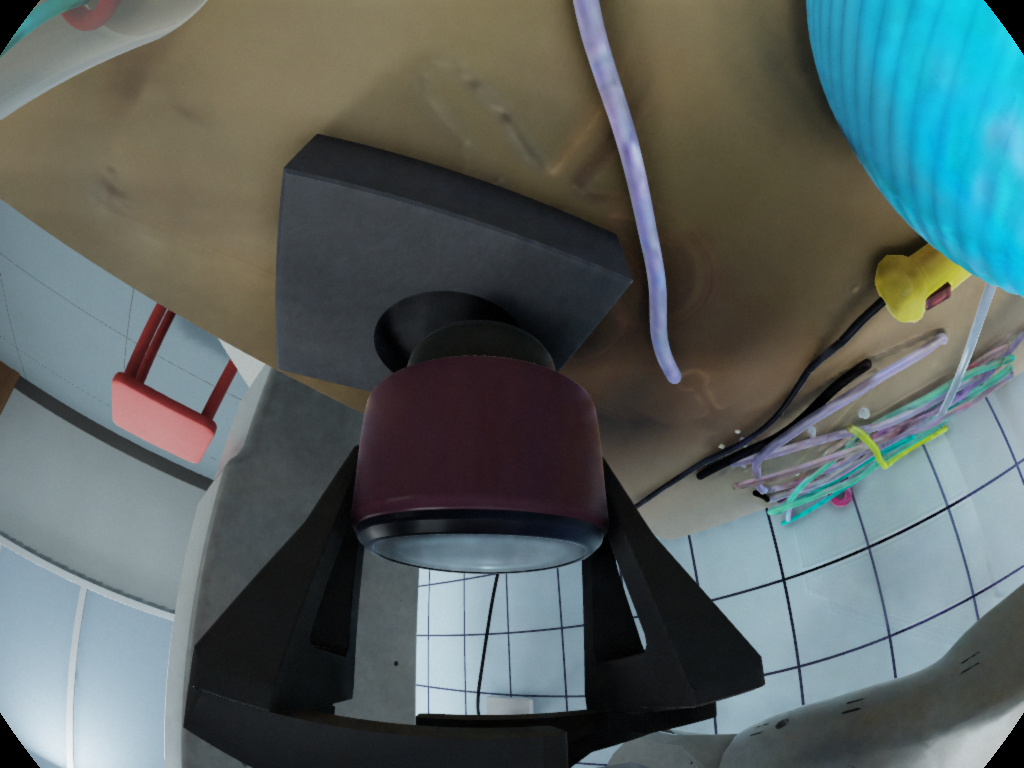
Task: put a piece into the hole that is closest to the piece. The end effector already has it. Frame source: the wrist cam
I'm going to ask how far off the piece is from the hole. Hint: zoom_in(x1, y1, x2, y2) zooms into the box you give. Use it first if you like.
zoom_in(230, 200, 720, 690)
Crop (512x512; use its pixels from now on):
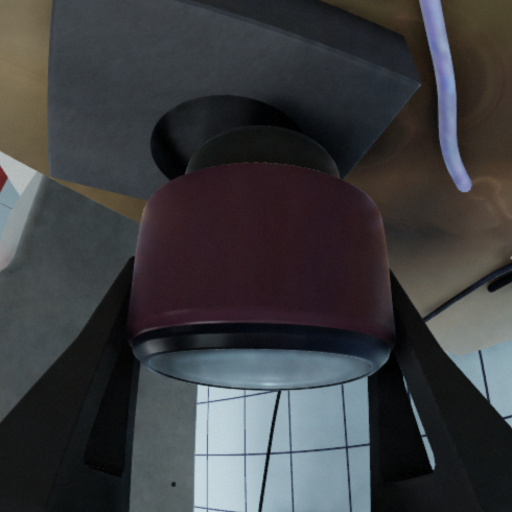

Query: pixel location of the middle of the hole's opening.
(228, 155)

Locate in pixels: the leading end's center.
(262, 171)

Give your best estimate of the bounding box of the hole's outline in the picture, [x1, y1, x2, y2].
[150, 95, 308, 201]

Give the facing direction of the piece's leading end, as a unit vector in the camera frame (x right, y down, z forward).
[-0.02, -0.82, 0.57]

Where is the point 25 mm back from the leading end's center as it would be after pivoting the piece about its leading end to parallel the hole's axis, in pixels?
(261, 237)

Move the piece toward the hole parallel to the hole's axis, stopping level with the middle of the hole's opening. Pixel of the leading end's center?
(263, 167)

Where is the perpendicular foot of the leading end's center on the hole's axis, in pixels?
(228, 159)

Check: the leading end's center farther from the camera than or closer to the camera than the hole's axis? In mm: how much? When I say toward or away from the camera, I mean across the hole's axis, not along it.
4.9 mm farther

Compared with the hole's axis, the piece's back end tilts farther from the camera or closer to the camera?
farther
